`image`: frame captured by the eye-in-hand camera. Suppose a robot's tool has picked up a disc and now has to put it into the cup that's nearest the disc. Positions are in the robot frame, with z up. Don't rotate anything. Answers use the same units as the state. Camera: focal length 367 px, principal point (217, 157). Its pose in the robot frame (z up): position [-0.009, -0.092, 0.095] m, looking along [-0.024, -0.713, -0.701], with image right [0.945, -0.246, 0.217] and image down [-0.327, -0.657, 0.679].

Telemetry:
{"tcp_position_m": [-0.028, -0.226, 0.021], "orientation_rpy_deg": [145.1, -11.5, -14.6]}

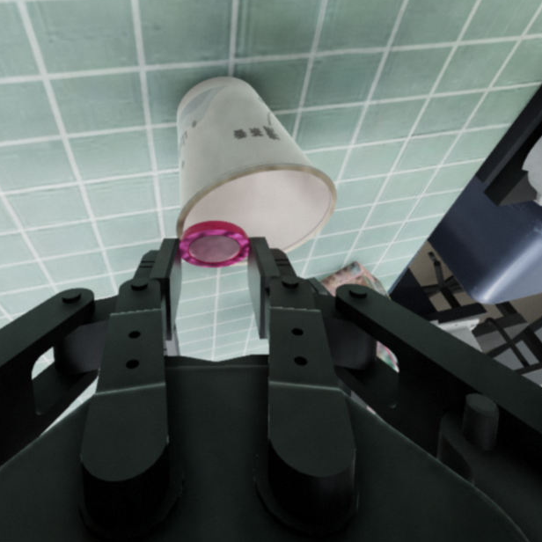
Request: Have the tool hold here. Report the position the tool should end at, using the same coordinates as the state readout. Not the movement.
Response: [-0.028, -0.226, 0.021]

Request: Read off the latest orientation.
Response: [145.1, -11.5, -14.6]
